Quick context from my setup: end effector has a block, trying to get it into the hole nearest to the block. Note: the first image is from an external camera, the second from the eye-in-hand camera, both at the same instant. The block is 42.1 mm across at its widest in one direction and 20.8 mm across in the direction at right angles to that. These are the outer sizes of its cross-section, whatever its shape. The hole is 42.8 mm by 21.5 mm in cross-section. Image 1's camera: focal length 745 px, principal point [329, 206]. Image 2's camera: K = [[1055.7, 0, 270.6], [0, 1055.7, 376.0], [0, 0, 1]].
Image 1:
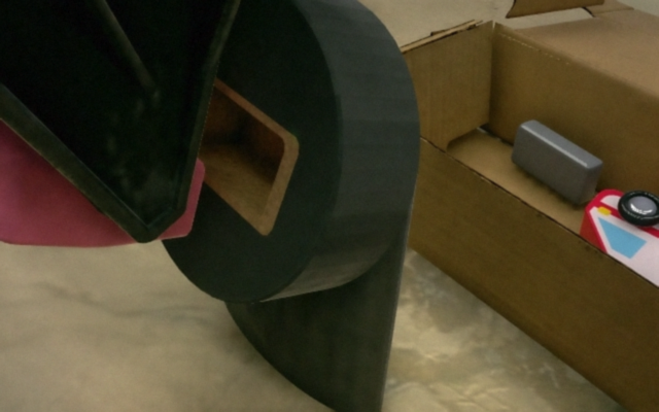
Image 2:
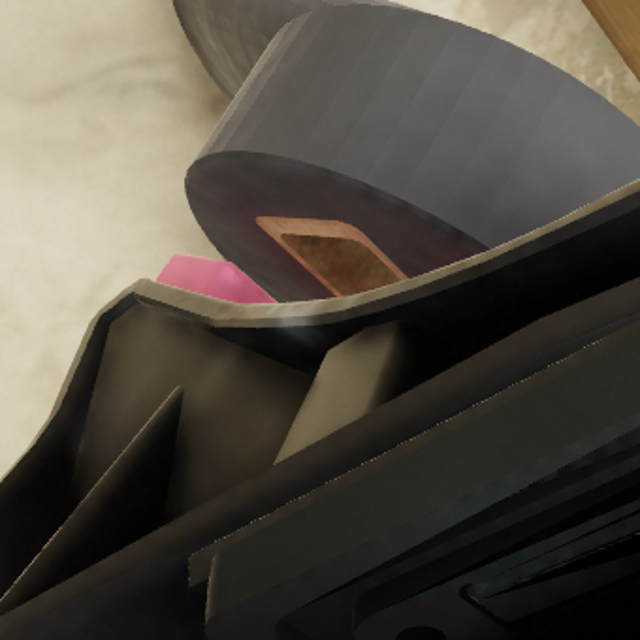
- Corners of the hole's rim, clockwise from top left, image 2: [274, 232], [360, 239], [513, 391], [424, 371]
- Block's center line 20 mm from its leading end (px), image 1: [81, 166]
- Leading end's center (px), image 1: [157, 162]
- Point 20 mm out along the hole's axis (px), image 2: [336, 416]
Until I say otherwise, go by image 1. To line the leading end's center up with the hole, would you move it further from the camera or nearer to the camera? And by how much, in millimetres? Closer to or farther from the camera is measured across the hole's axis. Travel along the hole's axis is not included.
13.5 mm nearer
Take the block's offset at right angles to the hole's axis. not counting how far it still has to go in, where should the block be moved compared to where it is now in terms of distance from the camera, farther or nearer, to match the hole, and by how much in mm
nearer, 13.5 mm
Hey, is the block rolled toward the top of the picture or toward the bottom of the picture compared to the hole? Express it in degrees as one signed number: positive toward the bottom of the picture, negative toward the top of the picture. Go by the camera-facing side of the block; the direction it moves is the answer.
-1.7
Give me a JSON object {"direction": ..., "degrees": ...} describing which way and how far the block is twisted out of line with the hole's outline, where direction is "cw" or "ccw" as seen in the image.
{"direction": "ccw", "degrees": 1.7}
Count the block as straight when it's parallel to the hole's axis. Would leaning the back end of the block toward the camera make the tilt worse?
No
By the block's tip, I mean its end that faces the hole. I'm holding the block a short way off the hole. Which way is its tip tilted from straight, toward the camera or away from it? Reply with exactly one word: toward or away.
toward
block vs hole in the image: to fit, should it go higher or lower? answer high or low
high
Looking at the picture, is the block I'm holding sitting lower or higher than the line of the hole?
lower
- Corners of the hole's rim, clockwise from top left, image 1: [189, 66], [287, 142], [260, 222], [169, 140]
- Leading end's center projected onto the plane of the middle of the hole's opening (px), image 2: [319, 275]
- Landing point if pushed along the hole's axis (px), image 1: [192, 161]
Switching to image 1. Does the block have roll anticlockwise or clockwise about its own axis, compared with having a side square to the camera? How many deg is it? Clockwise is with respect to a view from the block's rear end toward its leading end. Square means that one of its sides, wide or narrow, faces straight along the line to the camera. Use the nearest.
28.4 degrees clockwise
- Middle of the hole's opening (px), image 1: [223, 141]
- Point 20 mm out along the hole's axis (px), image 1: [153, 140]
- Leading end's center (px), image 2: [287, 328]
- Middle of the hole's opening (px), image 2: [396, 313]
